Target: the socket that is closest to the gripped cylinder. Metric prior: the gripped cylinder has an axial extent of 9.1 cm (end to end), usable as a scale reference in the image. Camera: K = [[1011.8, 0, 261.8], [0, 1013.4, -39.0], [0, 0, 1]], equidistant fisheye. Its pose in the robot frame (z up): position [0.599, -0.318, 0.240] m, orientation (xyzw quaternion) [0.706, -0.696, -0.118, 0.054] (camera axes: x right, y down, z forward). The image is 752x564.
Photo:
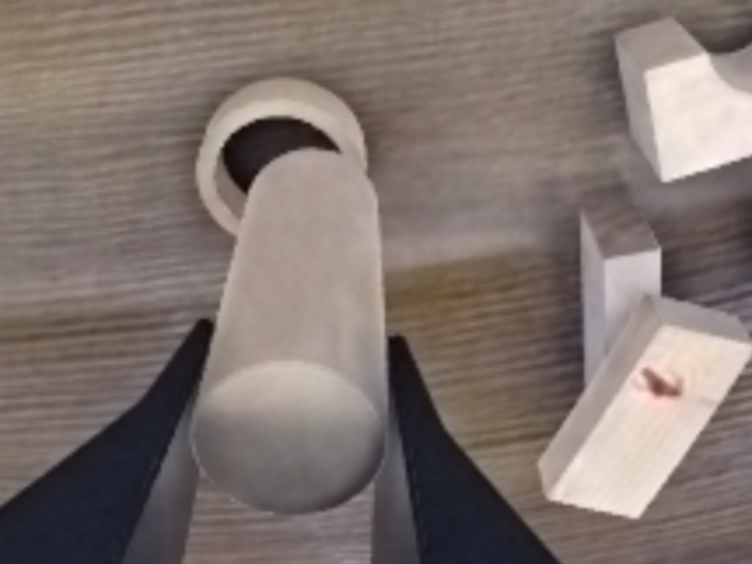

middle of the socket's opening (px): (280, 177)
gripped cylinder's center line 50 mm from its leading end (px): (302, 314)
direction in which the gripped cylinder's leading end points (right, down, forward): [0.08, -0.16, 0.98]
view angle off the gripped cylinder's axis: 23 degrees
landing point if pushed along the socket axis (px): (315, 180)
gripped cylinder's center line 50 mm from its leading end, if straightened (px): (299, 331)

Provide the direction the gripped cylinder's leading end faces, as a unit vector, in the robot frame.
[-0.08, 0.01, -1.00]

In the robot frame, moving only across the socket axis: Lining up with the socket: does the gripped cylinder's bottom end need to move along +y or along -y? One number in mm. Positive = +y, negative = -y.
9

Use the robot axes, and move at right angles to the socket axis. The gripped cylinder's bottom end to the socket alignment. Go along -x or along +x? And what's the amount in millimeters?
+x, 1 mm

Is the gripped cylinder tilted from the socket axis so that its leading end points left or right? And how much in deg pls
0 degrees

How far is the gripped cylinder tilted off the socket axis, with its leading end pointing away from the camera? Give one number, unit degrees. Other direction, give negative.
5

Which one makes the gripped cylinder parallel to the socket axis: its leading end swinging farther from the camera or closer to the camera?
closer

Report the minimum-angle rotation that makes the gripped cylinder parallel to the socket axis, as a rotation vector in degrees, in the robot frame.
[-1, -5, 0]
